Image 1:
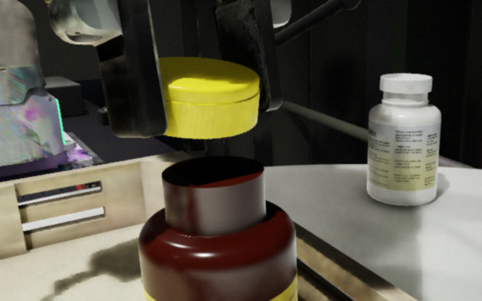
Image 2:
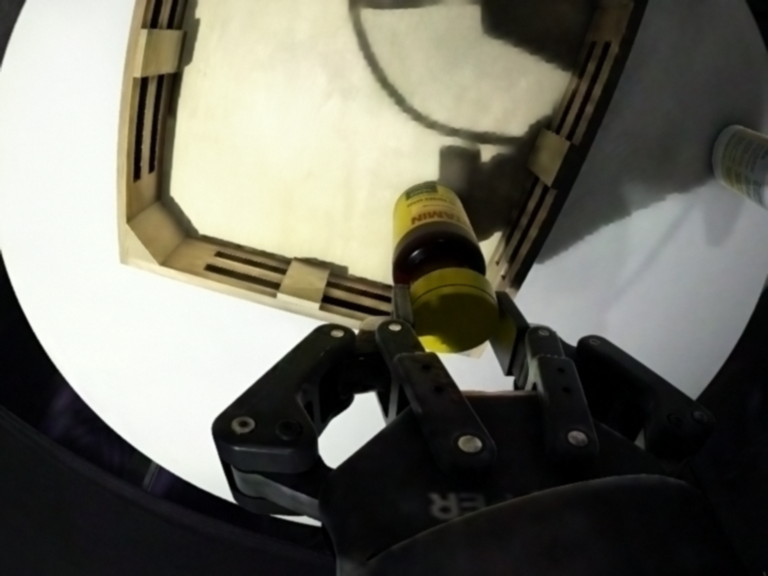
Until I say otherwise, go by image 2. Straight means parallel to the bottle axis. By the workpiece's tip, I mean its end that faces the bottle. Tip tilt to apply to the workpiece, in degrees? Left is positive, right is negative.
+3°
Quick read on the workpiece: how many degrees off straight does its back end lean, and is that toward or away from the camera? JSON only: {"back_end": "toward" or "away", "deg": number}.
{"back_end": "away", "deg": 10}
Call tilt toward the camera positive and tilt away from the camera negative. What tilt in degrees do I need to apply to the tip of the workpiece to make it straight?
-10°
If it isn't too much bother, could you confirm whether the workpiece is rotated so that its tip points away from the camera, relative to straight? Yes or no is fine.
No
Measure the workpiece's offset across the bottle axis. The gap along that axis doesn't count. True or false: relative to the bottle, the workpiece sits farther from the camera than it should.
False
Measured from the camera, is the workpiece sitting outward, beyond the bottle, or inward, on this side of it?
Inward
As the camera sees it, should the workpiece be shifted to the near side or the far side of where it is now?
the far side
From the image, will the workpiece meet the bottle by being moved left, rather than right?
Yes
